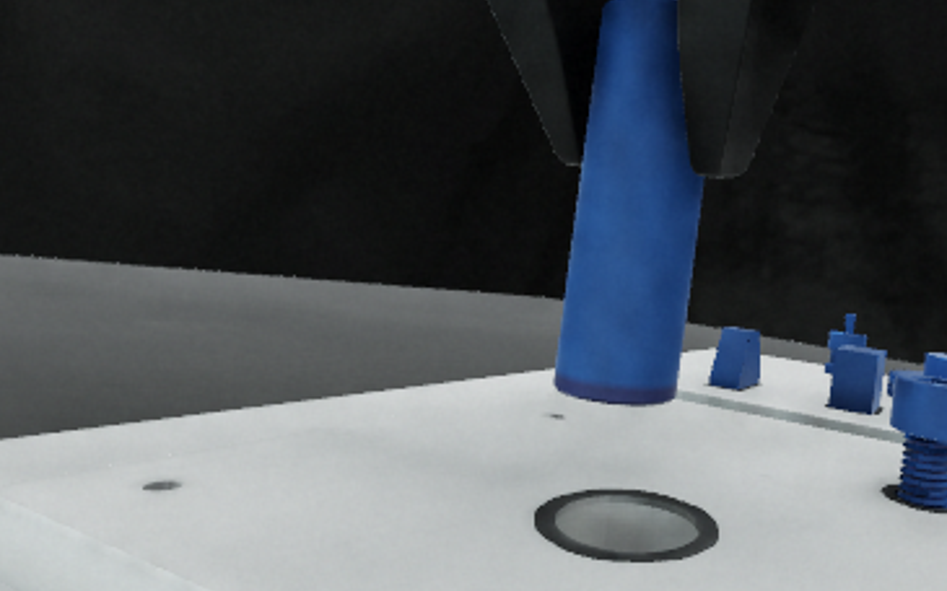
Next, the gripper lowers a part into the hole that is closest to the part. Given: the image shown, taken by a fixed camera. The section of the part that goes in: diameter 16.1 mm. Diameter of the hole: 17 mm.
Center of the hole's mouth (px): [628, 521]
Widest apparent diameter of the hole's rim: 146 px
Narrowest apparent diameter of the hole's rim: 56 px
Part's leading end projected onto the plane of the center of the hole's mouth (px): [601, 495]
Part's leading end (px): [615, 392]
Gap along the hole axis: 13 mm
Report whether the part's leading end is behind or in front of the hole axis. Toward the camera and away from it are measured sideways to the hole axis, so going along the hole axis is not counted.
Behind
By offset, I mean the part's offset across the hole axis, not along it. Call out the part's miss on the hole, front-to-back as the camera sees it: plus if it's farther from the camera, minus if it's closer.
+8 mm
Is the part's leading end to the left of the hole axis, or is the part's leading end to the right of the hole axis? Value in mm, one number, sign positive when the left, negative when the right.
+4
